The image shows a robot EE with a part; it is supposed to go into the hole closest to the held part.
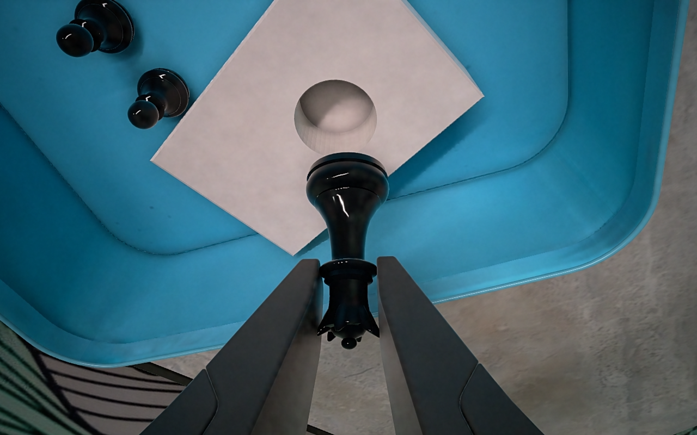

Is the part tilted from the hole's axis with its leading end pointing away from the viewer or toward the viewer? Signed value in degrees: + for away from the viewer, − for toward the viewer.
-27
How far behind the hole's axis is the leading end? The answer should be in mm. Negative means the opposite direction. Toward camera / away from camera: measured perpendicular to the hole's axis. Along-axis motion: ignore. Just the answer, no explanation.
3
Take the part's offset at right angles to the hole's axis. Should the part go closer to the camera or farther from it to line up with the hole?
Closer
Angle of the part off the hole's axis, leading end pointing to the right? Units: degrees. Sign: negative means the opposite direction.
-2
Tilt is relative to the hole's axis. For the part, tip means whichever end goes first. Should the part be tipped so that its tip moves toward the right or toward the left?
Its tip should move toward the right.
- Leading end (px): [347, 173]
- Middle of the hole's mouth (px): [335, 120]
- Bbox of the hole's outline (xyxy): [294, 79, 376, 157]
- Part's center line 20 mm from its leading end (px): [348, 250]
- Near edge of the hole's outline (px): [336, 79]
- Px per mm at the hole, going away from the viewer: 3.3
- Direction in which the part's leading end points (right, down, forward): [-0.01, -0.90, 0.44]
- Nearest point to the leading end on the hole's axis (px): [333, 163]
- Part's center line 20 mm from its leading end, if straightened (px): [347, 224]
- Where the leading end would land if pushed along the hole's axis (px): [347, 129]
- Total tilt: 27 degrees
